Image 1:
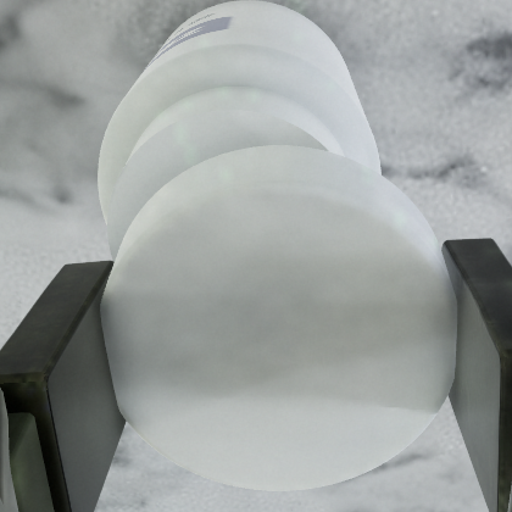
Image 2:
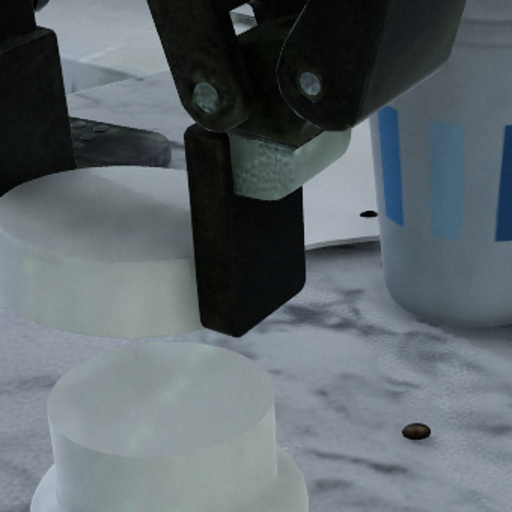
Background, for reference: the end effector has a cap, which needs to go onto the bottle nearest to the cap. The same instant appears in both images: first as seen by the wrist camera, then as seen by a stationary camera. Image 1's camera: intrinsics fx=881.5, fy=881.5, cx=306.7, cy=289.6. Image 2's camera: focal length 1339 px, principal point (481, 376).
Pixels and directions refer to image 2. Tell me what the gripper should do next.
Swing the cap's tail end 3.3 degrees left and 2.3 degrees towards the camera, pivoting on its leading end. Shift the cap 3 mm right and 7 mm towards the camera. Then slide it straight on.
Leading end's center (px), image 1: (280, 303)
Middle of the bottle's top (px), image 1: (235, 235)
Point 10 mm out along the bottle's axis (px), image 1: (232, 259)
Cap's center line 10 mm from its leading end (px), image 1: (280, 340)
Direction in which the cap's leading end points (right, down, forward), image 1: [-0.02, -0.48, 0.88]
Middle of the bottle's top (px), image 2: (162, 394)
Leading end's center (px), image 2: (133, 280)
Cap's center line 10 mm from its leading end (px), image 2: (131, 228)
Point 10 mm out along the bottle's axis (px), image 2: (158, 347)
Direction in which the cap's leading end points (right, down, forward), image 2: [-0.09, 0.88, 0.46]
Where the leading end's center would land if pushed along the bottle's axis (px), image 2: (142, 377)
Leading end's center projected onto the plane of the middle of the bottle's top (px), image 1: (280, 249)
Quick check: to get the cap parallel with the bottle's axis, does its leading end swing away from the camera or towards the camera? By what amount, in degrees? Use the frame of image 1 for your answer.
Away, 4.0 degrees
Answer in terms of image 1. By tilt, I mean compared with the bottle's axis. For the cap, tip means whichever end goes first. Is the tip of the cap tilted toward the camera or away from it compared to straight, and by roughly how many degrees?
Toward the camera, 4.0°
